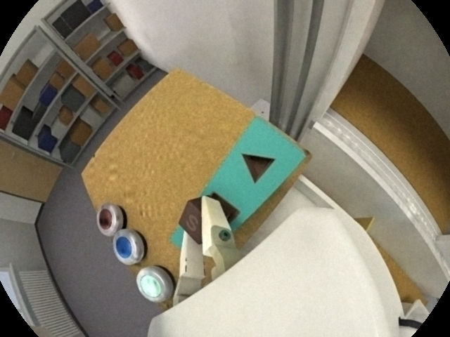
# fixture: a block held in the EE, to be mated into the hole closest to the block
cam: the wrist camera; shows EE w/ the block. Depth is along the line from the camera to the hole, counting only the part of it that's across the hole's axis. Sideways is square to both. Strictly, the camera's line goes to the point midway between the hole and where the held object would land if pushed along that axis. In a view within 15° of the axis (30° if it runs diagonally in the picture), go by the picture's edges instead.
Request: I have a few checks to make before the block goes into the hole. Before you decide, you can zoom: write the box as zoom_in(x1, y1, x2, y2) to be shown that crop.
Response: zoom_in(200, 160, 300, 260)
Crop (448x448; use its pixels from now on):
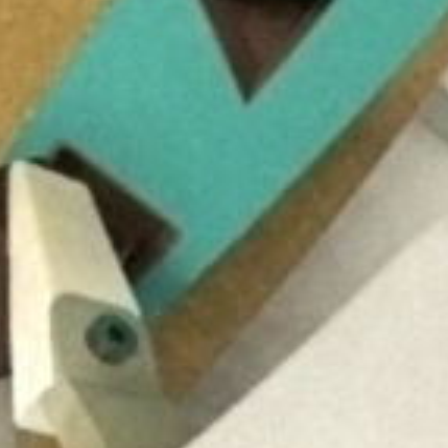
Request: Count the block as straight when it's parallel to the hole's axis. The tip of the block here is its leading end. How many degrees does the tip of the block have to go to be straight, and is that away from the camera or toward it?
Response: 6°, toward the camera
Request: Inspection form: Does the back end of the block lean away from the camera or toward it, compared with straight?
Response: The back end leans 6° toward the camera.
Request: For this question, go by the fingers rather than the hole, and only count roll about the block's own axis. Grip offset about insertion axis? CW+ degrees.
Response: -7°
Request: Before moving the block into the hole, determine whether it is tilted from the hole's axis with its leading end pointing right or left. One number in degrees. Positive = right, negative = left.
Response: +19
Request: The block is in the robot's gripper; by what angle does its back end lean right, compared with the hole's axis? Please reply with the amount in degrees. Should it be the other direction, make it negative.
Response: -19
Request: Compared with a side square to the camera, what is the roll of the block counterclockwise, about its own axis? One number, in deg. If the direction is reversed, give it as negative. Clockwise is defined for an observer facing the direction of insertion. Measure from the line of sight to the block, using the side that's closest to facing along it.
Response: +30
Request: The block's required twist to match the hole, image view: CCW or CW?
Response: CW
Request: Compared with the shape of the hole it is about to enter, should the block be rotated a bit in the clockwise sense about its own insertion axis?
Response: Yes
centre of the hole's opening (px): [83, 232]
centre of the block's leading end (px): [61, 245]
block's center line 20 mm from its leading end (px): [6, 269]
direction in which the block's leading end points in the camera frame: [0.54, -0.05, 0.84]
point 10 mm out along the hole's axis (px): [68, 255]
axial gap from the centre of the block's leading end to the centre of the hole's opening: 7.6 mm
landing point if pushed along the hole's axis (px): [73, 228]
